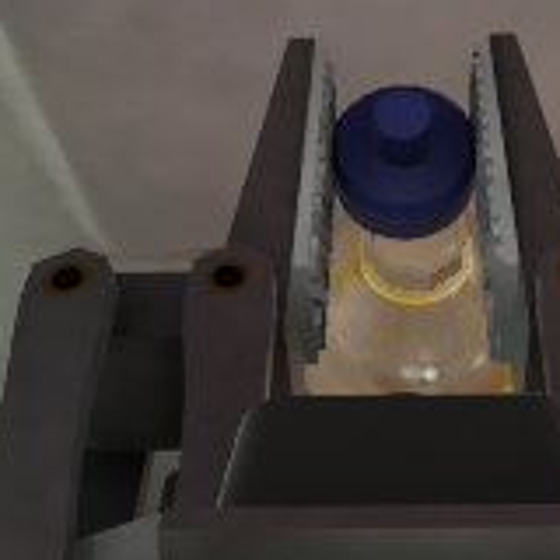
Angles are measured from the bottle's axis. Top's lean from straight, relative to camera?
6.1° toward the camera.
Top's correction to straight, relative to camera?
6.1° away from the camera.
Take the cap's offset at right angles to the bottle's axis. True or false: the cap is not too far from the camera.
False
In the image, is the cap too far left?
Yes
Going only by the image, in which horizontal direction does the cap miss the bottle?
Leftward
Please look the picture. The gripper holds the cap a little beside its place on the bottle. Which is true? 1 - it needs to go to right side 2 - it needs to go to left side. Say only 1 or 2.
1
